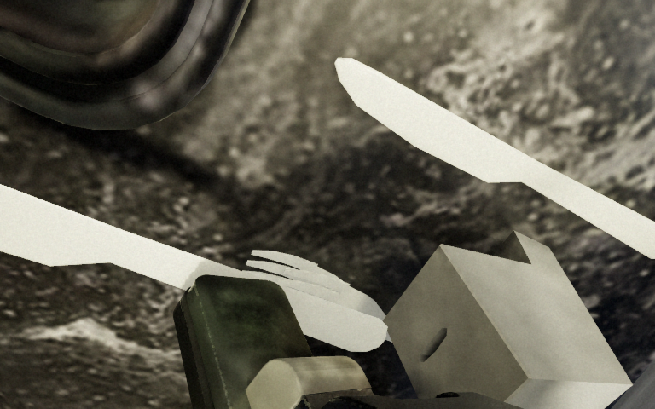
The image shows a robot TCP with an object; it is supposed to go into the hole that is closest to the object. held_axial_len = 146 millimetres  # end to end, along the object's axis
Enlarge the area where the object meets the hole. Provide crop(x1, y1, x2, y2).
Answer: crop(310, 159, 560, 409)
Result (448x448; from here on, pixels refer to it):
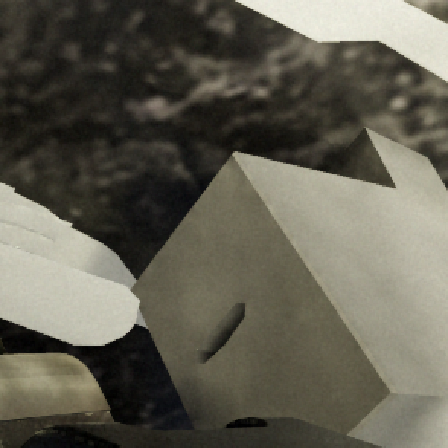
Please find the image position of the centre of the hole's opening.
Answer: (220, 335)
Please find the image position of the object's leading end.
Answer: (129, 326)
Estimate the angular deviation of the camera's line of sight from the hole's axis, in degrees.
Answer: 47
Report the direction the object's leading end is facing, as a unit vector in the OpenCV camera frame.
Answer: [0.85, 0.37, 0.38]
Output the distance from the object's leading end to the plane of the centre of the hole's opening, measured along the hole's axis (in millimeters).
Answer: 21.3
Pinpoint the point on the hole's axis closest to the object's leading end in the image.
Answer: (113, 325)
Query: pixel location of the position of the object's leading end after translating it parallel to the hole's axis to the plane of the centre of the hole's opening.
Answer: (237, 336)
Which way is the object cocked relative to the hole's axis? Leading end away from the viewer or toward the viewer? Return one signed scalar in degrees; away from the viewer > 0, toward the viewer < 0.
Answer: -3
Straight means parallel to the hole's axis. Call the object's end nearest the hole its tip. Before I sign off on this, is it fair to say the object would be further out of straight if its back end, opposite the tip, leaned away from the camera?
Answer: Yes
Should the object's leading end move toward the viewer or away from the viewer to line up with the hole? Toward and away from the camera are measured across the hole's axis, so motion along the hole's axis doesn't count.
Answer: Away
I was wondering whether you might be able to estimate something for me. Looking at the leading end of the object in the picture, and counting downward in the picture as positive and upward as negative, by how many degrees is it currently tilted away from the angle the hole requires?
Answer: +11°
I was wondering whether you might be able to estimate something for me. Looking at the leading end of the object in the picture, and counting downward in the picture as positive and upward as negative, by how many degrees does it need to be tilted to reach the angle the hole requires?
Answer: -11°
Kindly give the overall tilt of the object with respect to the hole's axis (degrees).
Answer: 11
